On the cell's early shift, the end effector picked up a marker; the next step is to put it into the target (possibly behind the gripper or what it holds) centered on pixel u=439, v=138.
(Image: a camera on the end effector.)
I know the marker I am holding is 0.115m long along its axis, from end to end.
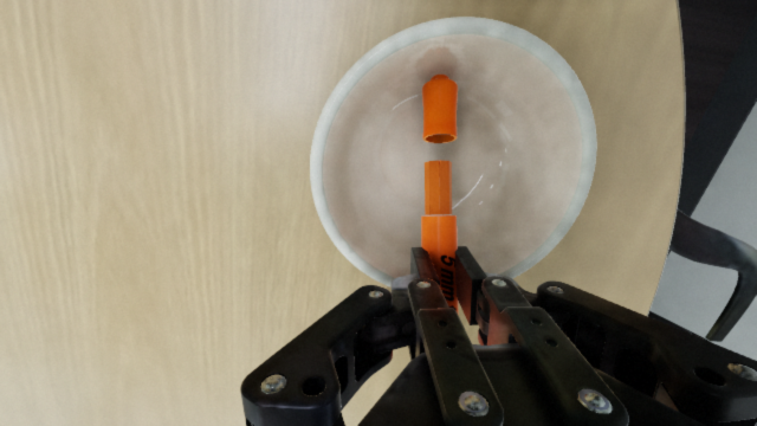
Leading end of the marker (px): [437, 162]
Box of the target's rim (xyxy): [425, 134, 454, 142]
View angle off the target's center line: 73°
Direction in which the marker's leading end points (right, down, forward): [-0.02, -1.00, -0.01]
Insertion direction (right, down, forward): [0.01, -1.00, 0.07]
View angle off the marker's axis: 82°
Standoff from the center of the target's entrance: 13.5 mm
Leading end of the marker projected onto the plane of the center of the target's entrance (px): [437, 135]

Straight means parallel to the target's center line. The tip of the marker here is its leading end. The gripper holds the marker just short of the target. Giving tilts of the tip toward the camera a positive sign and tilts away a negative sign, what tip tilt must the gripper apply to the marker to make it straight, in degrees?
-5°

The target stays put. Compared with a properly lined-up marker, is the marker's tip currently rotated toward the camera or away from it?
The tip is rotated 5° toward the camera.

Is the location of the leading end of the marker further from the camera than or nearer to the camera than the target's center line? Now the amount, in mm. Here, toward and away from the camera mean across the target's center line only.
Nearer, 4.9 mm

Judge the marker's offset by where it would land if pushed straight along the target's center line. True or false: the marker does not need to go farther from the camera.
False
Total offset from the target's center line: 4.9 mm
